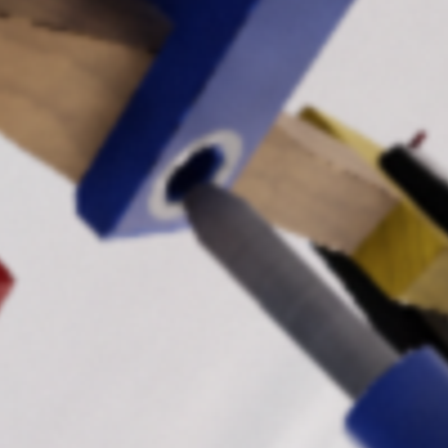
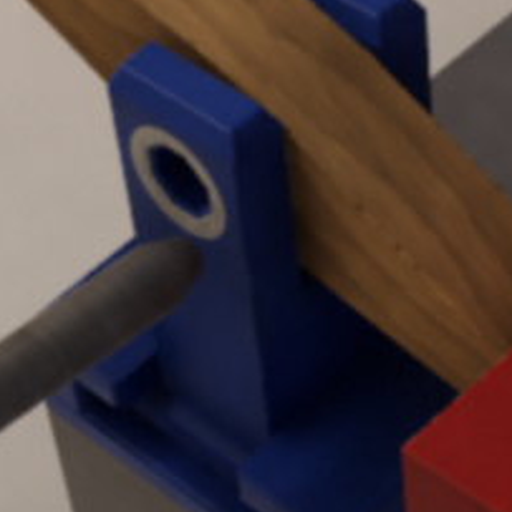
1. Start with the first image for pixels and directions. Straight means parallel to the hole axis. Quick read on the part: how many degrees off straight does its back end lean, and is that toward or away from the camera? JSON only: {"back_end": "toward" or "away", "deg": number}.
{"back_end": "away", "deg": 4}
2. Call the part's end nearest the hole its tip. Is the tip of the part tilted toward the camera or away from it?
toward
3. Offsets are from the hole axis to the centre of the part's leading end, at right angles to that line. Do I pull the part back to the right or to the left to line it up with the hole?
right
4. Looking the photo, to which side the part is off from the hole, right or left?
Left
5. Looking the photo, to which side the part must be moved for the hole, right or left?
Right
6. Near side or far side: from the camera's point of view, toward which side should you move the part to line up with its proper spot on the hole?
Far side
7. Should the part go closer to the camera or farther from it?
Farther
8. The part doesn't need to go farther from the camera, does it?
Yes, it does.
